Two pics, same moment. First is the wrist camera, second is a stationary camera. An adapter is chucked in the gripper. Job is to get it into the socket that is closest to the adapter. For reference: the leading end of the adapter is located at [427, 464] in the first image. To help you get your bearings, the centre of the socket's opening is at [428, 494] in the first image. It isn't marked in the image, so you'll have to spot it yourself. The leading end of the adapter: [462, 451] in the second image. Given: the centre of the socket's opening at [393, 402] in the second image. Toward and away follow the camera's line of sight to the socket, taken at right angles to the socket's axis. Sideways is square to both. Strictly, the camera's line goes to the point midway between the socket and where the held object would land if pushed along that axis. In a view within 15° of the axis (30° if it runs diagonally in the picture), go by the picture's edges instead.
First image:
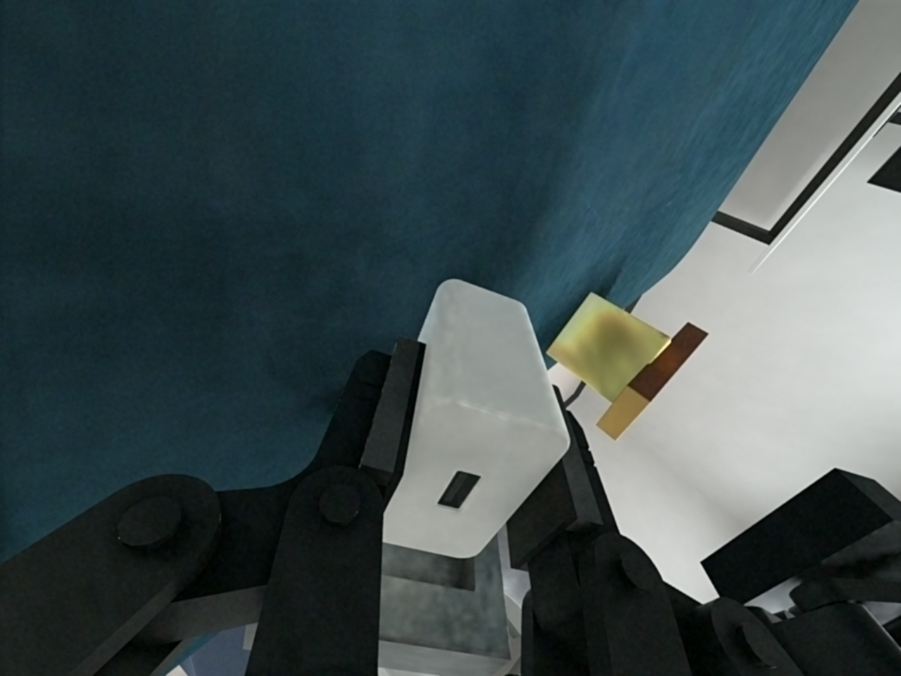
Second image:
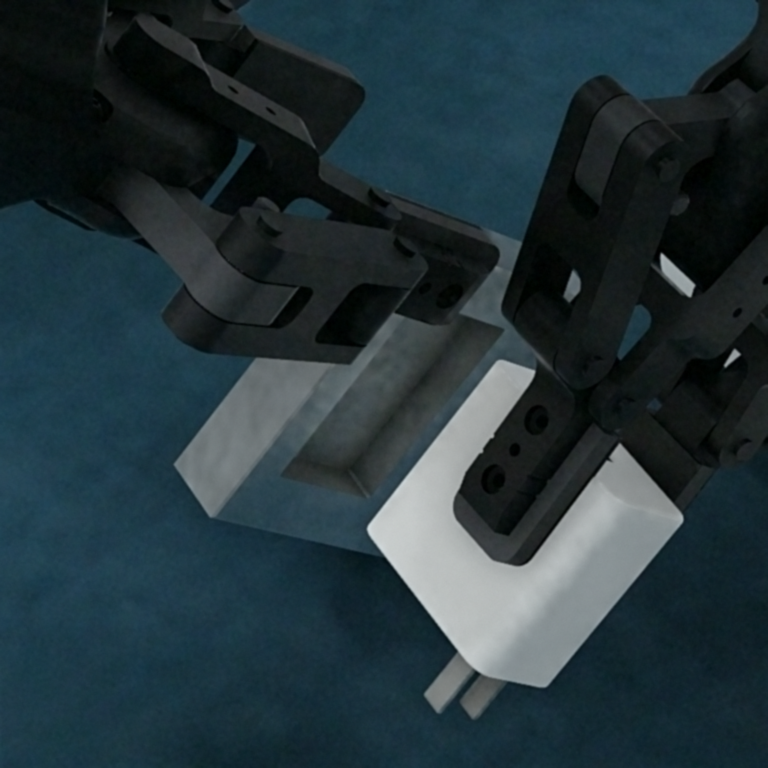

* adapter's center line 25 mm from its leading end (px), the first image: [457, 409]
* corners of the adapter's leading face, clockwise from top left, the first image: [399, 397], [464, 416], [467, 561], [369, 540]
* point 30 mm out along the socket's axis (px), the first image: [459, 438]
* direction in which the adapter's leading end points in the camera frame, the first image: [-0.35, 0.78, 0.52]
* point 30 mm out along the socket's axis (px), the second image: [460, 489]
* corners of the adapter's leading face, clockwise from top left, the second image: [494, 355], [562, 379], [432, 542], [362, 524]
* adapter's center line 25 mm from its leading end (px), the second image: [522, 523]
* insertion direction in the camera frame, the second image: [-0.50, -0.64, 0.58]
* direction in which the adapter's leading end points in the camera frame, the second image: [-0.51, -0.62, 0.60]
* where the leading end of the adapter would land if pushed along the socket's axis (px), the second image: [419, 396]
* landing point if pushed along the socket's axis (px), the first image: [409, 500]

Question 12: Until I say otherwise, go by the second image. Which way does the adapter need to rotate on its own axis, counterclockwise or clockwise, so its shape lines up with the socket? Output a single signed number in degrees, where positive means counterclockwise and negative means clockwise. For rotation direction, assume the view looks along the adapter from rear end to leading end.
0

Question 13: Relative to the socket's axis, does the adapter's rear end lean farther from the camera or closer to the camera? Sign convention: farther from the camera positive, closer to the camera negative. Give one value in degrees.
-1

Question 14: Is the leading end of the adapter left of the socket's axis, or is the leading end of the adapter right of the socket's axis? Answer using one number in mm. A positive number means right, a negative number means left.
5.7

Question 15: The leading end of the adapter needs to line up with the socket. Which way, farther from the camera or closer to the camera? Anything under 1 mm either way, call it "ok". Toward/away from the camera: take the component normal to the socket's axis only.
closer

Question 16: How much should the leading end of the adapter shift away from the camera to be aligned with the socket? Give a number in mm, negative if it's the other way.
-4.7

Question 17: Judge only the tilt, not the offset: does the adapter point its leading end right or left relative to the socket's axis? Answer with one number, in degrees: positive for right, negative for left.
-1
